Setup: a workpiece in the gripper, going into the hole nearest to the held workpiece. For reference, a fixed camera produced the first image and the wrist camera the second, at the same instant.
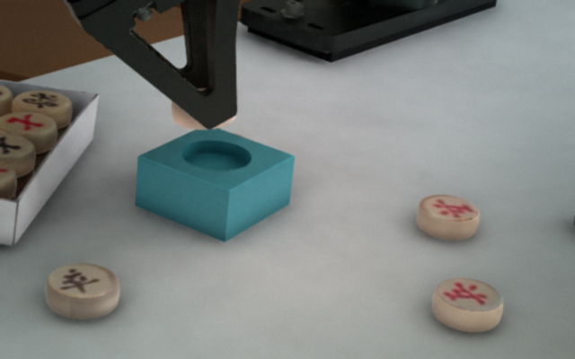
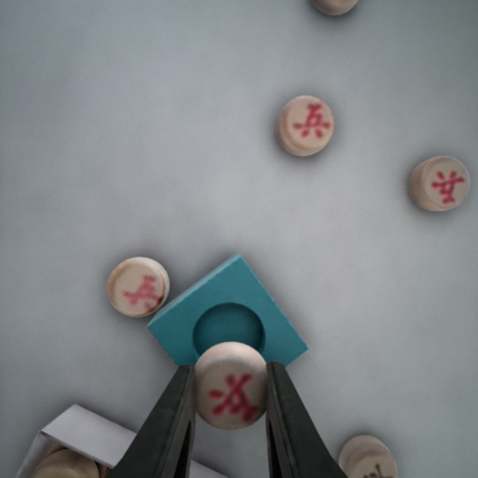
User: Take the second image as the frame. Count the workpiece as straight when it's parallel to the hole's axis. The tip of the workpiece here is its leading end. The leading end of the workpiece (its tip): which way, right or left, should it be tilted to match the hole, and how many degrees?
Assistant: Left, 5.1°

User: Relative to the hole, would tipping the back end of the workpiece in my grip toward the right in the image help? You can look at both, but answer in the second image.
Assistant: Yes

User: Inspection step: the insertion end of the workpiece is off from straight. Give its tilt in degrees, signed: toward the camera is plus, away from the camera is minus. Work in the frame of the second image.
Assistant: 4.6°

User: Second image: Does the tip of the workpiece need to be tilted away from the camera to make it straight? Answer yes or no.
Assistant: yes

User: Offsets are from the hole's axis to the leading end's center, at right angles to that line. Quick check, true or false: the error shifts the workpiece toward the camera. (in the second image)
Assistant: False

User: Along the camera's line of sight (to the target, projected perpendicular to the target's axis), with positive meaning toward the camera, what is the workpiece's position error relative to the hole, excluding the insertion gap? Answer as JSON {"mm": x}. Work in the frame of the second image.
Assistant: {"mm": -6.6}
